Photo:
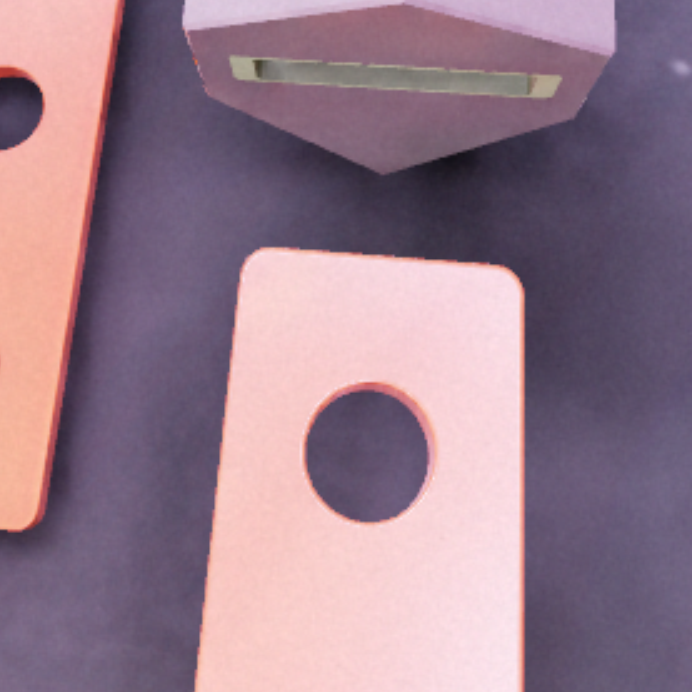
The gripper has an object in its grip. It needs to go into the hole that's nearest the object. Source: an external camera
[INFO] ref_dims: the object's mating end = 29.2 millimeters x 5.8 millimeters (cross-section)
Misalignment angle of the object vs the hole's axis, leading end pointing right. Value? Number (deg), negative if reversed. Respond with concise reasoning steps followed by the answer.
Leading end at [382, 260]
30 mm back along its center line: [363, 582]
If it were straight, that would be at [364, 581]
The difference has a component of 0.8 px left
At about 10.57 px/mm, that's 0.8 / 10.57 = 0.1 mm
Its rear end leans asin(0.1 / 30) = 0° that way
Answer: 0
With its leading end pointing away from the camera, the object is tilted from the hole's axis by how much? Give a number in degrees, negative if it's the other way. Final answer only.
+4
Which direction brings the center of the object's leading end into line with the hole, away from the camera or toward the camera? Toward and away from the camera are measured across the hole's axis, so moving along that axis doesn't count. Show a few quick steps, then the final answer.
Leading end at [382, 260], hole at [394, 78]
Gap along the axis ≈ 20.8 mm
Pushed straight in, it lands at [393, 67]
Its miss has a component of 10.4 px toward the camera
Scale that way ≈ 2.56 px/mm
Offset = 10.4 / 2.56 = 4.1 mm
Answer: away
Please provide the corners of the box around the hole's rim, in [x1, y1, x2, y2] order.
[252, 59, 538, 96]
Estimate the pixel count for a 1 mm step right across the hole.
8.9
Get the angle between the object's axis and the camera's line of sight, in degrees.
78 deg
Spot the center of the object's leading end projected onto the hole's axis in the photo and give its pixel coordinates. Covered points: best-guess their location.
[384, 266]
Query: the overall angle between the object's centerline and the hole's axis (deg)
4 deg
